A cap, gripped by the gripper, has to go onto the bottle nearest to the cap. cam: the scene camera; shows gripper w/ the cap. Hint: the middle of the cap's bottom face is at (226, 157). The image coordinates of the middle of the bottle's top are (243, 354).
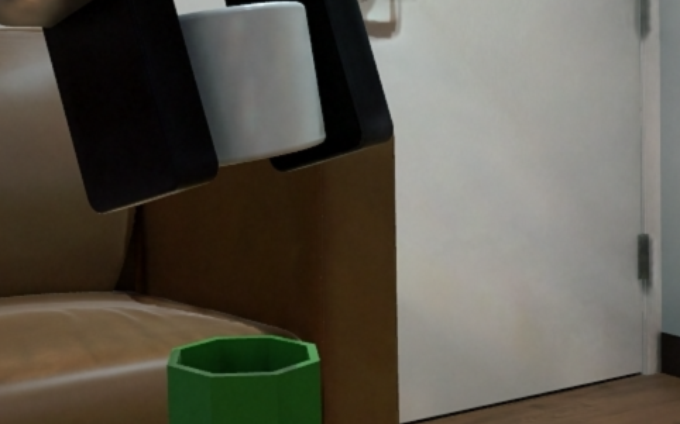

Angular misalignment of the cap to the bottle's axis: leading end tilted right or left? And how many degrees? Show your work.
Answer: Leading end at (226, 157)
20 mm back along its center line: (203, 23)
If it were straight, that would be at (222, 21)
The difference has a component of 18.9 px left
At about 6.84 px/mm, that's 18.9 / 6.84 = 2.8 mm
Its rear end leans asin(2.8 / 20) = 8° that way, so its leading end points right
Answer: 8 degrees right
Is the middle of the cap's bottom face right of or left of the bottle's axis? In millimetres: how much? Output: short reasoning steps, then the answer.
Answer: Leading end at (226, 157), bottle at (243, 354)
Gap along the axis ≈ 30.9 mm
Pushed straight on, it lands at (232, 364)
Its miss has a component of 11.9 px left
Scale that way ≈ 6.57 px/mm
Offset = 11.9 / 6.57 = 1.8 mm
Answer: 1.8 mm left
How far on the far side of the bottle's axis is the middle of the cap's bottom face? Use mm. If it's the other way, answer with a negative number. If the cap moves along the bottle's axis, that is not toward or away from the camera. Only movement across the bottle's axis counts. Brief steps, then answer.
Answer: Leading end at (226, 157), bottle at (243, 354)
Gap along the axis ≈ 30.9 mm
Pushed straight on, it lands at (232, 364)
Its miss has a component of 9.5 px towards the camera
Scale that way ≈ 1.77 px/mm
Offset = 9.5 / 1.77 = 5.4 mm
Answer: -5.4
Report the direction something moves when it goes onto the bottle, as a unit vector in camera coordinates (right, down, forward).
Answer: [0.03, 1.00, 0.05]
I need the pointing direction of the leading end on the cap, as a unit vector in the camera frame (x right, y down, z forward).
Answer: [0.16, 0.98, 0.07]
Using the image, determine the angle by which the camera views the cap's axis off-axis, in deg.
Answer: 86
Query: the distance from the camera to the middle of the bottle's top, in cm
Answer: 14.5 cm
